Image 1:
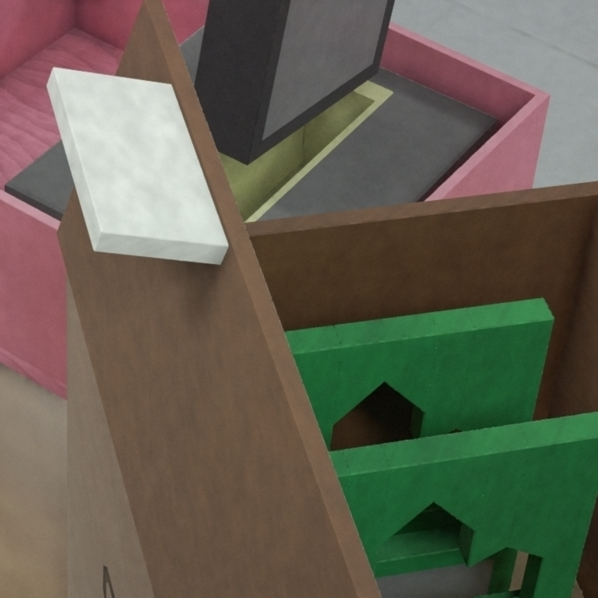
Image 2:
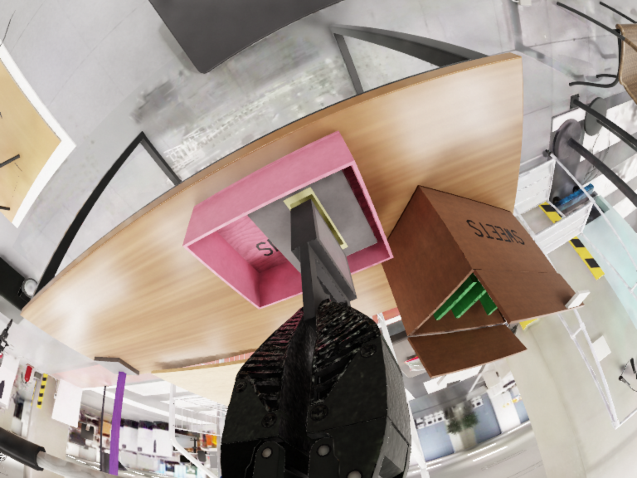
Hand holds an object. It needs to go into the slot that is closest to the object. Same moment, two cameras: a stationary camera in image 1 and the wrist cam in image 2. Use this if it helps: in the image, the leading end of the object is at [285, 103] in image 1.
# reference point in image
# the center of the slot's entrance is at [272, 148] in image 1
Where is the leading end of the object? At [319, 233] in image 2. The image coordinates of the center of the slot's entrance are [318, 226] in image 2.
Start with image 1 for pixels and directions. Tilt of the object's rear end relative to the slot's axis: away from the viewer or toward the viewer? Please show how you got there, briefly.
Leading end at [285, 103]
20 mm back along its center line: [299, 33]
If it were straight, that would be at [290, 37]
The difference has a component of 6.3 px away from the viewer
At about 2.42 px/mm, that's 6.3 / 2.42 = 2.6 mm
Its rear end leans asin(2.6 / 20) = 7° that way, so its leading end points toward the viewer
Answer: Away

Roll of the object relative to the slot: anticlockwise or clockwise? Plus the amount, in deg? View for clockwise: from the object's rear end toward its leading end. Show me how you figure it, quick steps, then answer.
Across its leading end, its midline runs from [254, 89] to [315, 117]
Matched to the slot, that would run from [255, 88] to [315, 118]
So it's rolled about 1° anticlockwise
Answer: Anticlockwise, 1 degree

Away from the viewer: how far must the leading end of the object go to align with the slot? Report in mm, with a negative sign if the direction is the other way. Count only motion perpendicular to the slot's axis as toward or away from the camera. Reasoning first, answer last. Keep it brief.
Image 1: leading end at [285, 103], slot at [272, 148]
Image 2: leading end at [319, 233], slot at [318, 226]
Let g be the gap along the axis, d the offset away from image 1's camera, and s the offset to the right in image 1
s ≈ 2.2 mm
In image 1 it looks 11.5 mm out along the axis: 0.78 g + 0.63 d = 11.5
In image 2 it looks 6.2 mm out along the axis: 0.68 g - 0.5 d - 0.54 s = 6.2
Solving: g = 12.7 mm, d = 2.5 mm
Answer: -2.5

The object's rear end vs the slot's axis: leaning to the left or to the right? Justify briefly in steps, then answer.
Leading end at [285, 103]
20 mm back along its center line: [299, 33]
If it were straight, that would be at [290, 37]
The difference has a component of 8.6 px to the right
At about 4.13 px/mm, that's 8.6 / 4.13 = 2.1 mm
Its rear end leans asin(2.1 / 20) = 6° that way, so its leading end points to the left
Answer: Right

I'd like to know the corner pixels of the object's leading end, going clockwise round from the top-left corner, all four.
[184, 135], [319, 46], [378, 73], [247, 166]

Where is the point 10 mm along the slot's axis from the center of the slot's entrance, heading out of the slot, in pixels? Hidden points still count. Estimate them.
[275, 117]

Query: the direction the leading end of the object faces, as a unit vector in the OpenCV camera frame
[-0.18, 0.80, 0.57]

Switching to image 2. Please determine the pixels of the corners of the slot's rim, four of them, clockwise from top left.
[289, 205], [311, 193], [343, 243], [324, 252]

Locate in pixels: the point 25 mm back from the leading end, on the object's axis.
[323, 252]

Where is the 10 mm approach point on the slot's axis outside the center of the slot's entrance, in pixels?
[320, 233]

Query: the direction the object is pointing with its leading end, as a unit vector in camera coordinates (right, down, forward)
[-0.09, -0.58, 0.81]

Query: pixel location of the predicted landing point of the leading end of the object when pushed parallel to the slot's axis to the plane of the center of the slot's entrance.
[317, 223]

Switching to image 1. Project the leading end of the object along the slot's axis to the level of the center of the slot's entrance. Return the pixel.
[281, 143]
